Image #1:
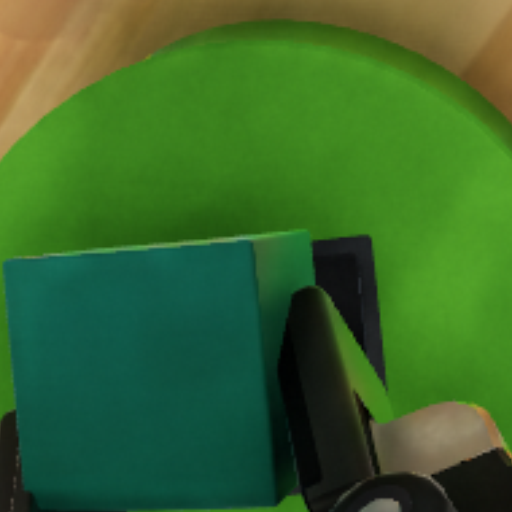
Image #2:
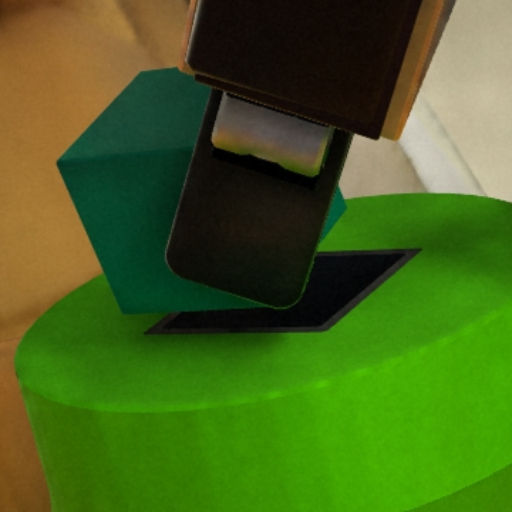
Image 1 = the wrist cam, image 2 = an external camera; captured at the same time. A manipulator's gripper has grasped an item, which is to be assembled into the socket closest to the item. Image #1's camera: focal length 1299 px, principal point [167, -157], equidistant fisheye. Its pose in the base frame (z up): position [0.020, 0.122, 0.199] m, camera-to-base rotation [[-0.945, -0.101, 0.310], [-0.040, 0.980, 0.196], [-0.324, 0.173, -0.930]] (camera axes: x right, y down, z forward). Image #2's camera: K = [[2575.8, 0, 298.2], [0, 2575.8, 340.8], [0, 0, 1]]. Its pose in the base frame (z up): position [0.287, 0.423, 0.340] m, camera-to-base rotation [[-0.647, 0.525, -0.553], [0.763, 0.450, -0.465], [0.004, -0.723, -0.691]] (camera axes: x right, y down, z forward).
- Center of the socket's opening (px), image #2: [284, 290]
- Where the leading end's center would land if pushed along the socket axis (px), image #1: [216, 343]
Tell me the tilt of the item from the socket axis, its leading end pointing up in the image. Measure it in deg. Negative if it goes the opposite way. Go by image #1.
-1
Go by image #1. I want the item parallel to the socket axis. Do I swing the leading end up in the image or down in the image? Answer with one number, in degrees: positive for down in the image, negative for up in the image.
-1
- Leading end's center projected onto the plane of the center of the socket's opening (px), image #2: [245, 302]
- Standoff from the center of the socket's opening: 7.1 mm
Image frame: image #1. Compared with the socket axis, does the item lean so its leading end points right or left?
Right
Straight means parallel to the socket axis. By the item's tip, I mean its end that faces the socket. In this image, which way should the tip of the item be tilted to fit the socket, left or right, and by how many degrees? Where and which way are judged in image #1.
Left, 11 degrees
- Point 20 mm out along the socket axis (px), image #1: [243, 401]
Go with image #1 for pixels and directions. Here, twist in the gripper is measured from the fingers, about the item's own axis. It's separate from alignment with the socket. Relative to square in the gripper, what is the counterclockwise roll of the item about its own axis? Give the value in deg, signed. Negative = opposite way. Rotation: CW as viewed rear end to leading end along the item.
-18
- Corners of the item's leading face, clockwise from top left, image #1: [95, 248], [310, 228], [333, 453], [116, 462]
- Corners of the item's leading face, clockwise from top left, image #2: [201, 220], [349, 208], [273, 308], [121, 316]
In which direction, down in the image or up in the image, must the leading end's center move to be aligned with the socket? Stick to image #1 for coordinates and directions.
Down
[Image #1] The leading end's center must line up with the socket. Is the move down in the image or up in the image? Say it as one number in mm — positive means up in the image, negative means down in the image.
-4.3
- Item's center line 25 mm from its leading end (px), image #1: [146, 378]
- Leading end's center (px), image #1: [211, 350]
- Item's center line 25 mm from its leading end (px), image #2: [181, 129]
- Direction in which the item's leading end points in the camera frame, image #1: [0.32, 0.24, 0.92]
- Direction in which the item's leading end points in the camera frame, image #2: [0.33, 0.82, 0.46]
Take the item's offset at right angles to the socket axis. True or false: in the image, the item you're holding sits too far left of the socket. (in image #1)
True
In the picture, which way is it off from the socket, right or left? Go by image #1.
left
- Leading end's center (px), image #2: [235, 262]
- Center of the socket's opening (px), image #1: [254, 374]
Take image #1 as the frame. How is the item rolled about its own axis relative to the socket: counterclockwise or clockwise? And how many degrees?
0°
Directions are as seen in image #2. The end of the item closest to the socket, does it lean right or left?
It leans right.
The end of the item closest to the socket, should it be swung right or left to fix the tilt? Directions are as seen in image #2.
It should be swung left.
